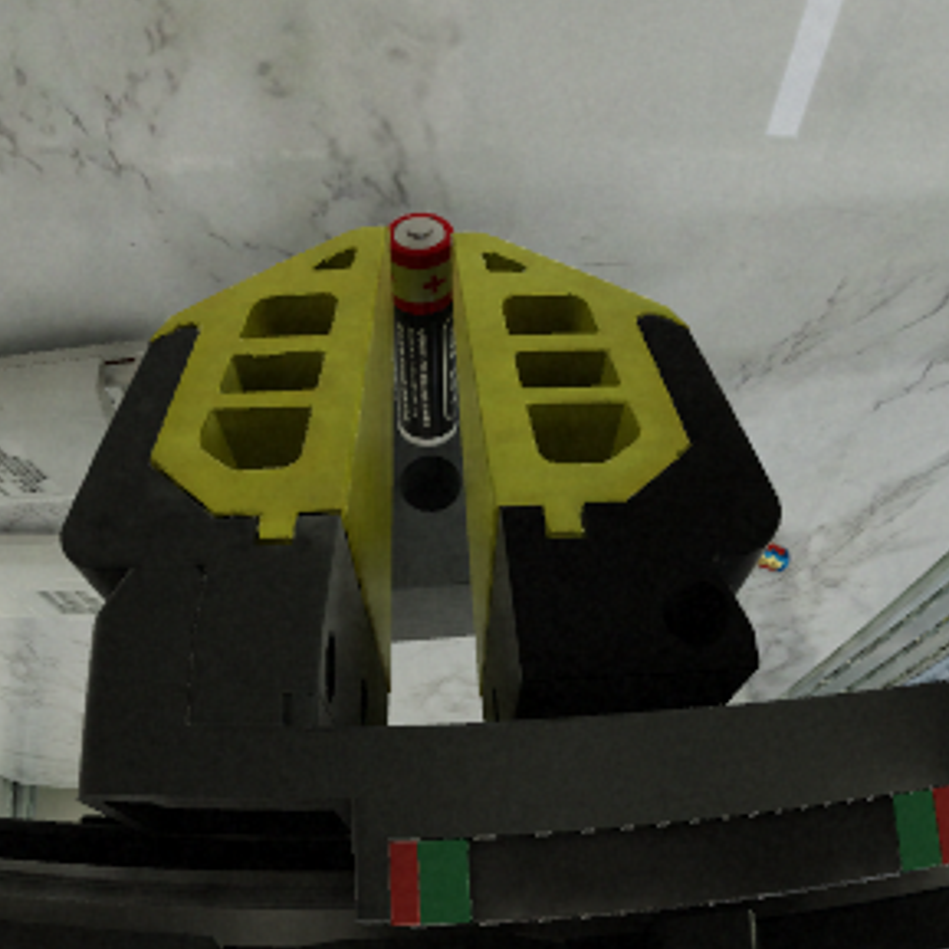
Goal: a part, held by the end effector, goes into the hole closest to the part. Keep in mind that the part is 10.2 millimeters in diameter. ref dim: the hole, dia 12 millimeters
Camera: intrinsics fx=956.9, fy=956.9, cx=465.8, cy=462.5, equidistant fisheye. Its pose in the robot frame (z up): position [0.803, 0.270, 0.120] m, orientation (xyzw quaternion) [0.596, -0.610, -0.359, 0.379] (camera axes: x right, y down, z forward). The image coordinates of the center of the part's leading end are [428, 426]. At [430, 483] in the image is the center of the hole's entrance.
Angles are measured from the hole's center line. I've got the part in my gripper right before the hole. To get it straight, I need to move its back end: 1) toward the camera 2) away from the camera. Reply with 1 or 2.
1
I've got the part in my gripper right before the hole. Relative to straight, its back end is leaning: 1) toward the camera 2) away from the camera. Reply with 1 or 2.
2
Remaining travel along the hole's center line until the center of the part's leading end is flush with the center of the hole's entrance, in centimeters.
1.88 cm
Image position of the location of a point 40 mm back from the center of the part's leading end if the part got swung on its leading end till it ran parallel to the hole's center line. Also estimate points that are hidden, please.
[418, 287]
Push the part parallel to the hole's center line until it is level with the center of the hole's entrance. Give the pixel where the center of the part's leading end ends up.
[432, 474]
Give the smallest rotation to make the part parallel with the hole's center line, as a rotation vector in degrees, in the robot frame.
[0, -10, 0]
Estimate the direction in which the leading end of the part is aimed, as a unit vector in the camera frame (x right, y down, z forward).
[0.00, 0.60, 0.80]
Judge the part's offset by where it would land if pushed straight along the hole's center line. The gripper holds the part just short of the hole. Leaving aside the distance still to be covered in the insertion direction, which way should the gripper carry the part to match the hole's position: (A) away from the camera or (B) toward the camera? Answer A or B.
B
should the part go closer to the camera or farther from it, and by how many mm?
closer to the camera, 1.9 mm
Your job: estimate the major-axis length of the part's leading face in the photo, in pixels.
58 px
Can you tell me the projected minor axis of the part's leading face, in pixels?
45 px
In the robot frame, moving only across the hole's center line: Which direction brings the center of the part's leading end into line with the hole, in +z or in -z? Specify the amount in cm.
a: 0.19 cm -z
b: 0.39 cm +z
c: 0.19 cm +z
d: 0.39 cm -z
c
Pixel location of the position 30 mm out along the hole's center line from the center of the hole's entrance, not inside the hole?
[424, 403]
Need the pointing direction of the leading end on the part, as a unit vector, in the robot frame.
[-0.98, 0.01, 0.18]
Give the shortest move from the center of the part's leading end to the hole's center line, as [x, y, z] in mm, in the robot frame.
[0.0, 0.3, 1.9]
